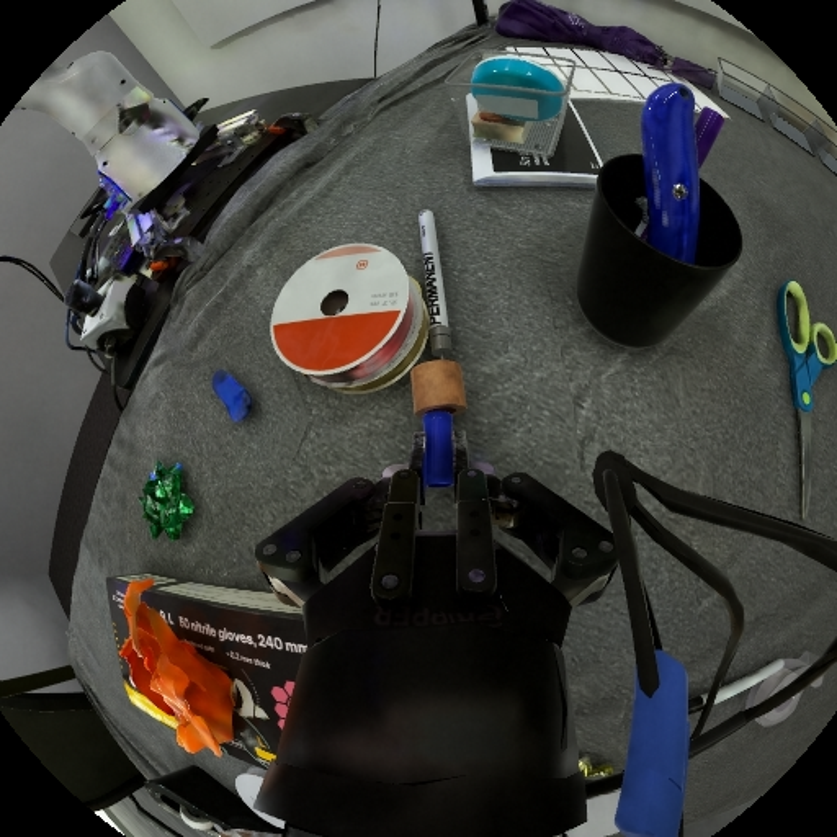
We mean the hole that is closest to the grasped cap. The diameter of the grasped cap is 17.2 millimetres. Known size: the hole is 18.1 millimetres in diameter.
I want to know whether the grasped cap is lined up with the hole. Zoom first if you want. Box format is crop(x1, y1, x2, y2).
crop(330, 350, 500, 520)
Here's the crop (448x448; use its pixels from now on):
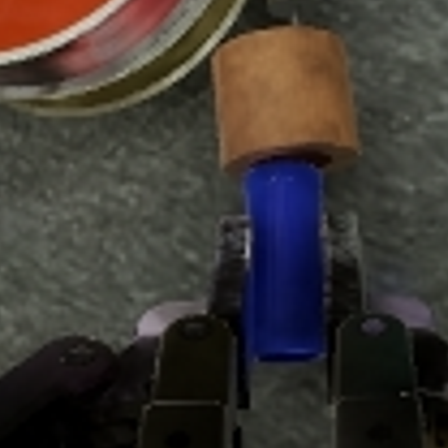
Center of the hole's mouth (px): (291, 163)
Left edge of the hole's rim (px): (250, 168)
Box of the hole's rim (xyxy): [250, 151, 332, 175]
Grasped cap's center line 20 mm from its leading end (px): (286, 262)
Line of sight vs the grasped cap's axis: 70°
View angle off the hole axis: 75°
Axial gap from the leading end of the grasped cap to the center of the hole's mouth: 1 mm
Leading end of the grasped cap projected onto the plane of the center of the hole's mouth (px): (282, 167)
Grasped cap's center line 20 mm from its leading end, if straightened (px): (292, 263)

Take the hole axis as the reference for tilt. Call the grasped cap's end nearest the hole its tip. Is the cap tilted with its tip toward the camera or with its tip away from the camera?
It's tilted 5° with its tip away from the camera.

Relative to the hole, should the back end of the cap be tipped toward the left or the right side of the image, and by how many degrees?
Toward the right side, 4 degrees

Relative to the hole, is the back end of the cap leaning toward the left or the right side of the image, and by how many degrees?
Toward the left side, 4 degrees

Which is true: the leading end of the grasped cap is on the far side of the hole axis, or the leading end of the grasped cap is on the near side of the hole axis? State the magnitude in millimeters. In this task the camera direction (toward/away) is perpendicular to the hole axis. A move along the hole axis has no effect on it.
Can't tell exactly from this view: somewhere between 2 mm to the near side and 14 mm to the far side. A closer look or another angle would help.
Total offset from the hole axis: 3 mm
